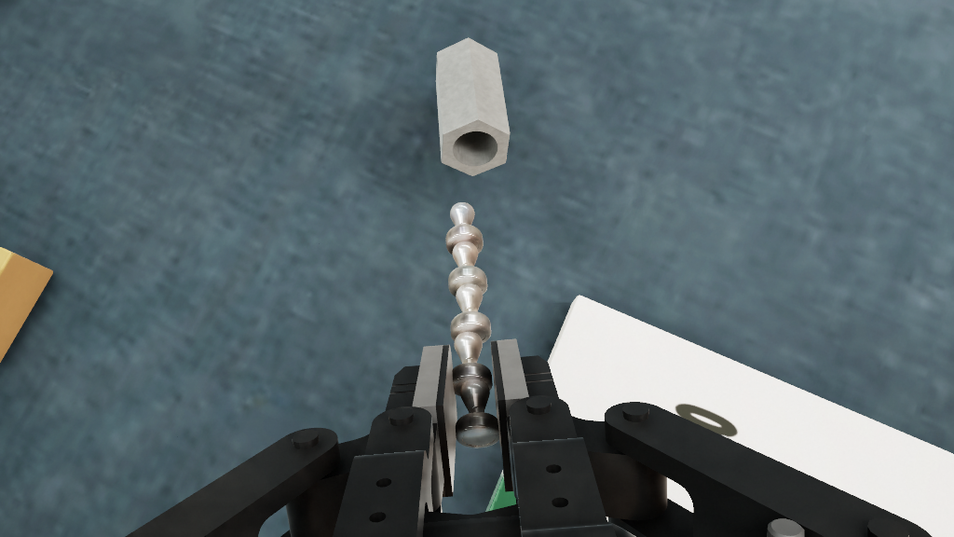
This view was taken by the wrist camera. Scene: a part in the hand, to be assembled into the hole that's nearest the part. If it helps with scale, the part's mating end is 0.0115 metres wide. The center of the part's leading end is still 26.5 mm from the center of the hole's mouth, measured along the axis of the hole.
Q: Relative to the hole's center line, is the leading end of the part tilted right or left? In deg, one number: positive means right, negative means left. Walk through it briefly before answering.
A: Leading end at (461, 208)
50 mm back along its center line: (471, 341)
If it were straight, that would be at (473, 342)
The difference has a component of 2.3 px left
At about 3.68 px/mm, that's 2.3 / 3.68 = 0.6 mm
Its rear end leans asin(0.6 / 50) = 1° that way, so its leading end points right
=> 1

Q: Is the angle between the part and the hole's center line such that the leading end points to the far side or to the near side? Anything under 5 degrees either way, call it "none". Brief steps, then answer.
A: If it were straight, the part would be seen about 47° from end-on
It's seen about 46° from end-on
Its rear end leans 47 - 46 = 1° to the near side, so its leading end points to the far side
=> none

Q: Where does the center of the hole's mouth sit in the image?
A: (475, 149)

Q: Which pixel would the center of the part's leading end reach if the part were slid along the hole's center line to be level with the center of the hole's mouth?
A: (456, 150)
